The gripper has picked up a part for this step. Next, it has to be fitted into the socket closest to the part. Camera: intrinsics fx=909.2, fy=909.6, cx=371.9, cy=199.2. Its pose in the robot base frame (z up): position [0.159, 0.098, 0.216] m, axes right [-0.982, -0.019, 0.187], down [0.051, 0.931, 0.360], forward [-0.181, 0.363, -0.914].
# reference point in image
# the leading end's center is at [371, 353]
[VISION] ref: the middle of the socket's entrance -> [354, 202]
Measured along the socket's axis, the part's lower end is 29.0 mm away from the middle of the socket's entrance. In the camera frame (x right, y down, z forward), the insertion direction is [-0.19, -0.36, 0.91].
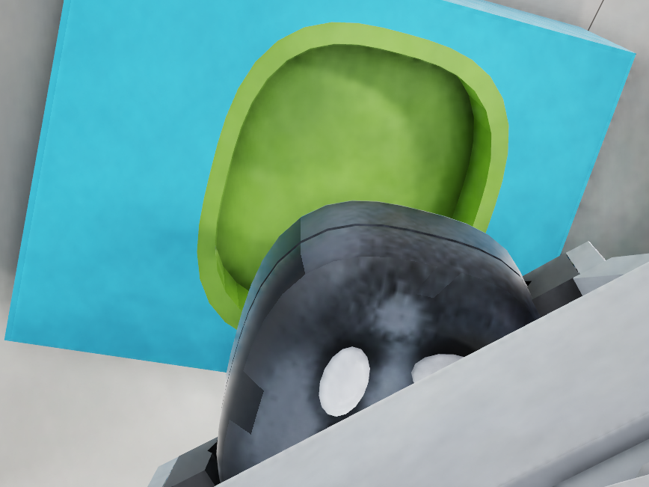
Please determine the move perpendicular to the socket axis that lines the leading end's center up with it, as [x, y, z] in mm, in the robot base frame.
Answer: [-1.2, -21.1, 0.0]

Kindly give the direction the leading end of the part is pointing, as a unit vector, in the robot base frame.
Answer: [-0.11, 0.00, -0.99]

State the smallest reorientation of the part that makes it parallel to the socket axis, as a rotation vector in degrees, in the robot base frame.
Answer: [0, -6, 0]

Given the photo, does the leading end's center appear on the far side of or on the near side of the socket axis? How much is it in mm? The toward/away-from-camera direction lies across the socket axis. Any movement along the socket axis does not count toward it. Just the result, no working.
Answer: 19.3 mm to the far side

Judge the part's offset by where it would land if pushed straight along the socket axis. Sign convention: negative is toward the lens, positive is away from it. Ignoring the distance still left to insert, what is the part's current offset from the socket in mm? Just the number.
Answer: 19.3

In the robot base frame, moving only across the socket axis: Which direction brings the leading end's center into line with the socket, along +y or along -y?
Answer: -y

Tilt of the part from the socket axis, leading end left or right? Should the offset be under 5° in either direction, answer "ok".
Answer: Right

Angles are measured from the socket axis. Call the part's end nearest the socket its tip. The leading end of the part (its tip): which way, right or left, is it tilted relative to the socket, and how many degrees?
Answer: Right, 6°

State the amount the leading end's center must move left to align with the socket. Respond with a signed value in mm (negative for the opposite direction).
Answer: -8.6

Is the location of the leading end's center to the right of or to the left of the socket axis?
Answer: Left

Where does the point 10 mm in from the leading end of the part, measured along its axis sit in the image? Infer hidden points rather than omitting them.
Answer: [375, 381]

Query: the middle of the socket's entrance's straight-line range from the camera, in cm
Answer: 20.0 cm

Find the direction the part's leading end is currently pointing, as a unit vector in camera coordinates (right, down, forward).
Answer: [-0.08, -0.37, 0.93]

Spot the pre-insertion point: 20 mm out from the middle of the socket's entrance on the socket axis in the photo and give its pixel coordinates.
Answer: [371, 238]

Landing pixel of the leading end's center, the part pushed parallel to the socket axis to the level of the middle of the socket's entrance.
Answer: [348, 288]

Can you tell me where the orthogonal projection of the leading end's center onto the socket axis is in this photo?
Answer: [380, 256]
